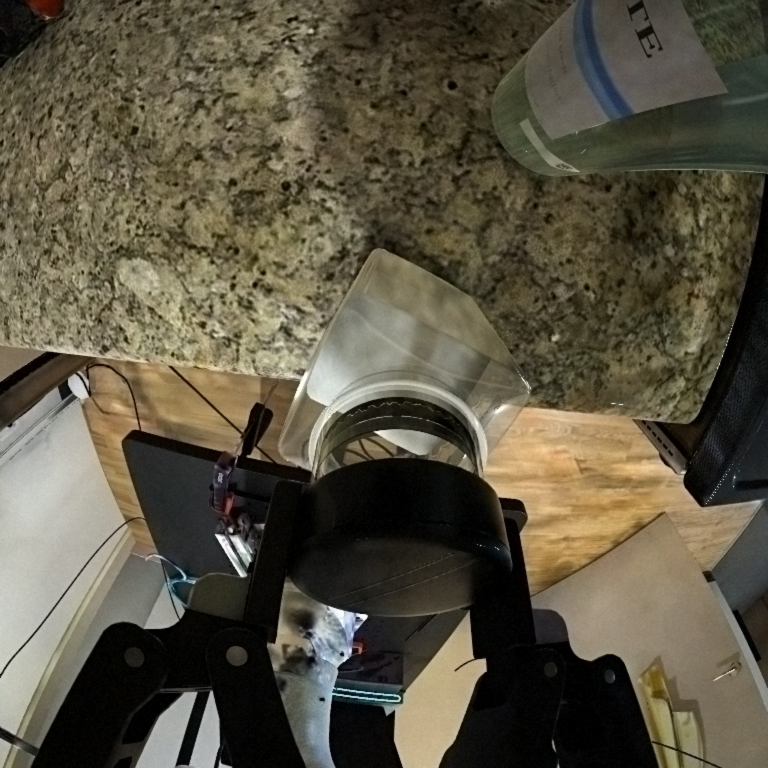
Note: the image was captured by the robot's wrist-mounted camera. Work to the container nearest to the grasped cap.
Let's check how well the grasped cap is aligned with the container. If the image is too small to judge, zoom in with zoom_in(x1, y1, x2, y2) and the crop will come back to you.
zoom_in(260, 310, 540, 590)
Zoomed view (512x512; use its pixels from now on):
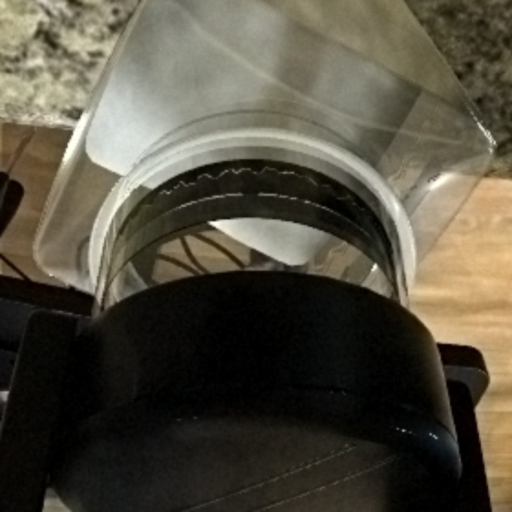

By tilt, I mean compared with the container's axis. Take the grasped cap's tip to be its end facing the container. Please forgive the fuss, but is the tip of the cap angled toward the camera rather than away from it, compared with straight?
Yes

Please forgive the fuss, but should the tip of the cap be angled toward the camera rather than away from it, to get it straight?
No

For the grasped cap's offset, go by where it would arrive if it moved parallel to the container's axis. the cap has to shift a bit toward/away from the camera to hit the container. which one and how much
toward, 3.9 mm

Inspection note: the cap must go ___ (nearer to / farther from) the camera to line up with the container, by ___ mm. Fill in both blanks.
Nearer to, 3.9 mm

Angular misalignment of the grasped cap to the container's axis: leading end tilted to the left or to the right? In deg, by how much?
1.1° left

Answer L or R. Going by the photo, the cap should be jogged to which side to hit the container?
L

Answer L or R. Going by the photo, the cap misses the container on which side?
R
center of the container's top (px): (251, 343)
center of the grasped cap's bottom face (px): (254, 386)
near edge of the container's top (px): (252, 208)
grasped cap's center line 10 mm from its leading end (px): (254, 446)
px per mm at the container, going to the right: 6.7
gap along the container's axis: 5.3 mm
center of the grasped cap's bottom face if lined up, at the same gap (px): (250, 368)
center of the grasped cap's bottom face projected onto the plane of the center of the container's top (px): (254, 361)
